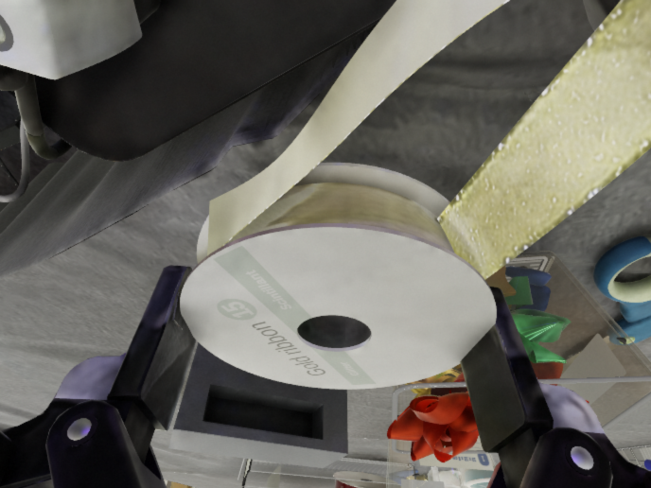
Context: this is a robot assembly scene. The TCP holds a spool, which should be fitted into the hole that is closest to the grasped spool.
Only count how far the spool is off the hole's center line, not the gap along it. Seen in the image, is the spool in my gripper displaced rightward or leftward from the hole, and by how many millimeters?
Leftward, 14 mm
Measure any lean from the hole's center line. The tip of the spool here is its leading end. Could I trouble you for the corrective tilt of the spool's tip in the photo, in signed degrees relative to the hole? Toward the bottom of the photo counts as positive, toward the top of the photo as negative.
+1.8°
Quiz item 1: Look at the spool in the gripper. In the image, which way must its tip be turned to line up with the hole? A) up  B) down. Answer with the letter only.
B
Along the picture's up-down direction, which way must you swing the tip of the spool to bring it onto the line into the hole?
Downward
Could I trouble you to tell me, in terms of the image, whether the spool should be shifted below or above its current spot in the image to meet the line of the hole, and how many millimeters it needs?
Above, 9 mm
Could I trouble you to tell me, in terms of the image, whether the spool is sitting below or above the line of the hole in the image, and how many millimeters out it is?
Below, 9 mm
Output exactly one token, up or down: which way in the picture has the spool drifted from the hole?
down
